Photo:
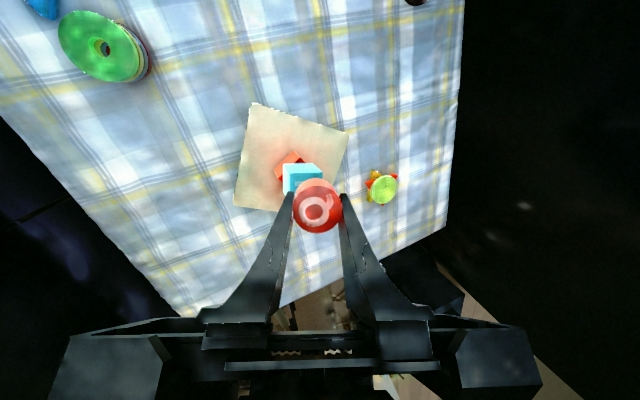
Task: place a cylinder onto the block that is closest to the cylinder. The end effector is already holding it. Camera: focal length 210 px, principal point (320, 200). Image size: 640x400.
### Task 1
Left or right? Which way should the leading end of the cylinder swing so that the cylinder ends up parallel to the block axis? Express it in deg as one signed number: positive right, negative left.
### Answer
-14

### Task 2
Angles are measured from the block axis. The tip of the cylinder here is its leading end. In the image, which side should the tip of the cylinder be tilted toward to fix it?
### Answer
Left

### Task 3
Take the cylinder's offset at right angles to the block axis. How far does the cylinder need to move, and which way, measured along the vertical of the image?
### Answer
3.1 mm toward the bottom

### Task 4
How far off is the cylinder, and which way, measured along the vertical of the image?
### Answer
3.1 mm toward the top

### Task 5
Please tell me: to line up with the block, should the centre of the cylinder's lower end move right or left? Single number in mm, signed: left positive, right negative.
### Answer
-0.2

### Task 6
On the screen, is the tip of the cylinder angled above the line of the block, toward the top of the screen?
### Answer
No
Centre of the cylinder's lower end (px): (315, 198)
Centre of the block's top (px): (306, 189)
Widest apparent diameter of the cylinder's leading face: 42 px
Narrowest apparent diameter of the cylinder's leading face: 40 px
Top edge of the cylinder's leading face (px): (315, 178)
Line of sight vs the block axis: 26 deg
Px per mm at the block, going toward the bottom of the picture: 1.1
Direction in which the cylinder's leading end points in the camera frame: [-0.07, -0.26, 0.96]
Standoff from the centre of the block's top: 26.9 mm
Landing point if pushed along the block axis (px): (305, 185)
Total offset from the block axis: 3.1 mm
